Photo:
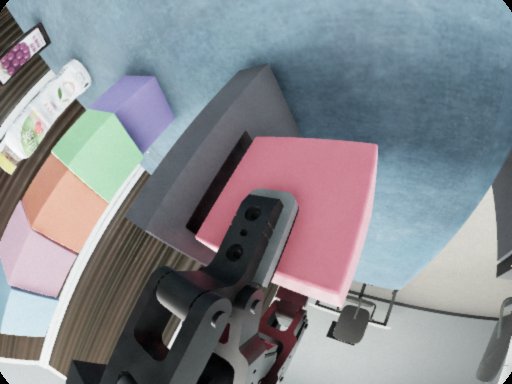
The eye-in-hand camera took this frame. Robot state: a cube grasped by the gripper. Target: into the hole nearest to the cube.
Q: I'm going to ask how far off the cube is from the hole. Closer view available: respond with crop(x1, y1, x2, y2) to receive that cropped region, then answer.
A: crop(120, 50, 400, 330)
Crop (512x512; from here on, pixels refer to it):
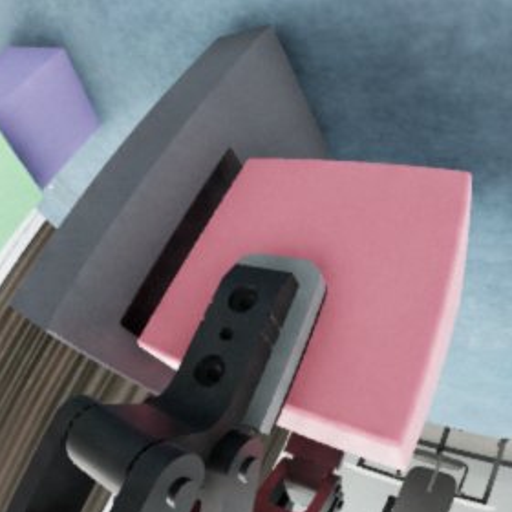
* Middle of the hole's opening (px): [232, 285]
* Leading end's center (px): [241, 297]
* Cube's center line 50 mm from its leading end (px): [377, 333]
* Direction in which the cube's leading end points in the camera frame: [-0.82, -0.18, 0.54]
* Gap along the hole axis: 0.54 cm
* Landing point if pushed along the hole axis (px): [230, 294]

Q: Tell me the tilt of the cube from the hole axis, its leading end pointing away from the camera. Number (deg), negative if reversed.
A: -3

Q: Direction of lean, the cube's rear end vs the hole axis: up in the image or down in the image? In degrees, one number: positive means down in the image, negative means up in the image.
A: 2

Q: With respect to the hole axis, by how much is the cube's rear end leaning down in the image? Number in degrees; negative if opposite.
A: 2

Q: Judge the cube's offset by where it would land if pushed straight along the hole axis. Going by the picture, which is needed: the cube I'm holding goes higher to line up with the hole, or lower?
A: higher
